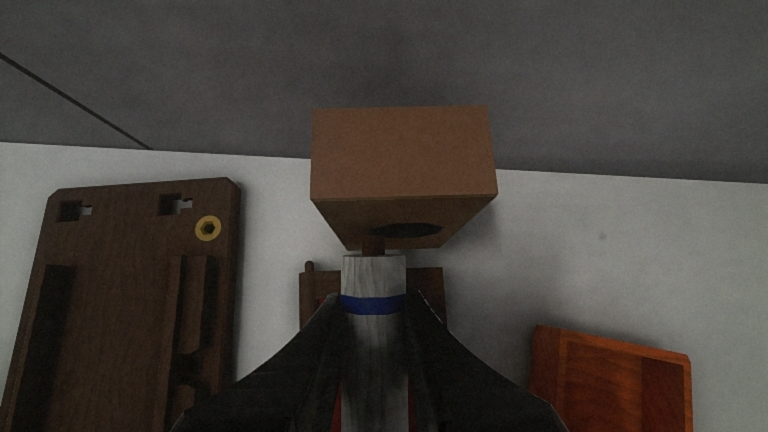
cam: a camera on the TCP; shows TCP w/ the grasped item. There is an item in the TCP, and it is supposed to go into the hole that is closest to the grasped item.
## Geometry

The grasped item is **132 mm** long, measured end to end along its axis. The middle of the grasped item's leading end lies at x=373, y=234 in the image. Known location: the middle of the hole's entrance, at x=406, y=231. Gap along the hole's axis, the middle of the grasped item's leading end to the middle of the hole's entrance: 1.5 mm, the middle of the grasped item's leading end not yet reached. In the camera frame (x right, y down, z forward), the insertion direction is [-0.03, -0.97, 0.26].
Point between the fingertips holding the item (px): x=374, y=312
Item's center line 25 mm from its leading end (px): x=373, y=299
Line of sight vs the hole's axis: 78°
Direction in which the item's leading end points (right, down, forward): [-0.01, -1.00, 0.08]
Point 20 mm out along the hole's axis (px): x=408, y=282
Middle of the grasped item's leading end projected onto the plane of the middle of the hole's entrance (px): x=373, y=230
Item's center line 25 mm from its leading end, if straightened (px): x=374, y=300
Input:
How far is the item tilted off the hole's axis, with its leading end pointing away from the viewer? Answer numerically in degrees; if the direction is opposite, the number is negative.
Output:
-10
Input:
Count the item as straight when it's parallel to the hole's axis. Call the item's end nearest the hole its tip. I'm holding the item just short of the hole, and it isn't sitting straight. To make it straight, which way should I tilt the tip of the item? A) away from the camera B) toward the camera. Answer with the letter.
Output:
A
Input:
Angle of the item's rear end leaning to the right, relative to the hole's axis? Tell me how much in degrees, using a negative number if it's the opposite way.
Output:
-1
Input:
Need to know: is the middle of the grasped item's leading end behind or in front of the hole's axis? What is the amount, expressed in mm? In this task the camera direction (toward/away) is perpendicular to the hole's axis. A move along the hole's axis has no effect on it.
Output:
3.3 mm in front
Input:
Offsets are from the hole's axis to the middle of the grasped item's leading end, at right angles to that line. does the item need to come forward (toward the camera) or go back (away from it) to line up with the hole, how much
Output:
back, 3.3 mm
